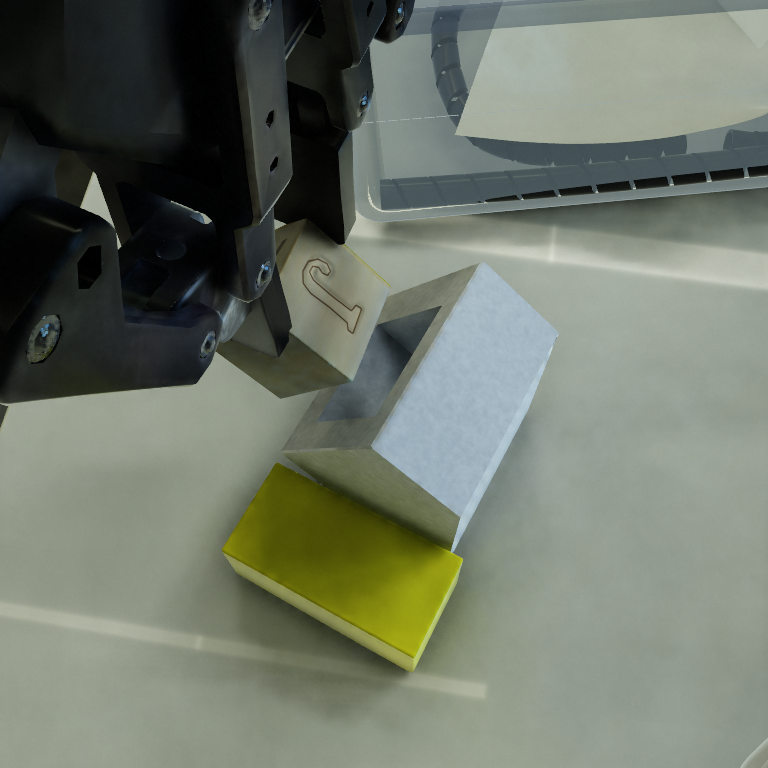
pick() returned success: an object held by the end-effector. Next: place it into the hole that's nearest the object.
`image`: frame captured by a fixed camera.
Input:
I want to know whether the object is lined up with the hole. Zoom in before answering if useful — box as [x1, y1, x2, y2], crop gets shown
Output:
[230, 230, 490, 490]
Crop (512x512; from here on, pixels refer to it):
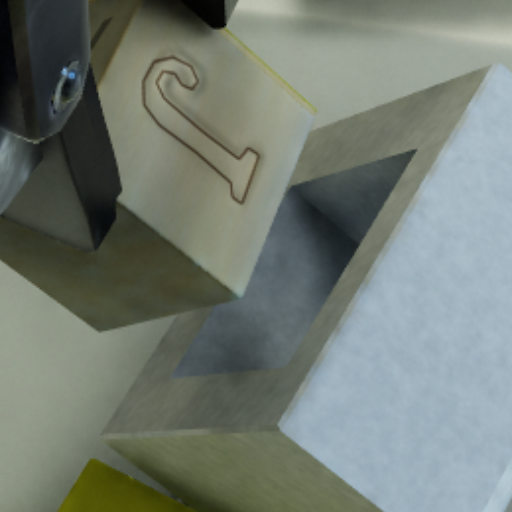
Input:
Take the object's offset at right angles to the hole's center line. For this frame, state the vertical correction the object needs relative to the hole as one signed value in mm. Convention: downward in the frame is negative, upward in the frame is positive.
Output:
+2.4 mm
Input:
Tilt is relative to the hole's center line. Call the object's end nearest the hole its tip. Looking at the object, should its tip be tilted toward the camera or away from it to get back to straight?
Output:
toward
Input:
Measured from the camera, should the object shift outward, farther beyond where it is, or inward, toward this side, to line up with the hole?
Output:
Outward
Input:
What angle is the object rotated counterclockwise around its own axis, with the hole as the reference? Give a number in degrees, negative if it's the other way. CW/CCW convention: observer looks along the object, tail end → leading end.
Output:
12
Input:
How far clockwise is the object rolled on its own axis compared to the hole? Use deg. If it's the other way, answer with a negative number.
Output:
-12
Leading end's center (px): (207, 224)
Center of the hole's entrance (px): (288, 267)
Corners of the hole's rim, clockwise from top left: (290, 186), (420, 145), (286, 366), (167, 381)
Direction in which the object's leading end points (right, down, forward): [0.66, 0.56, 0.51]
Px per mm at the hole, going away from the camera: 2.4
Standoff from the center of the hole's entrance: 13.2 mm
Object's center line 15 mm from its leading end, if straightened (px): (120, 152)
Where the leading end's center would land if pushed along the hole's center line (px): (280, 284)
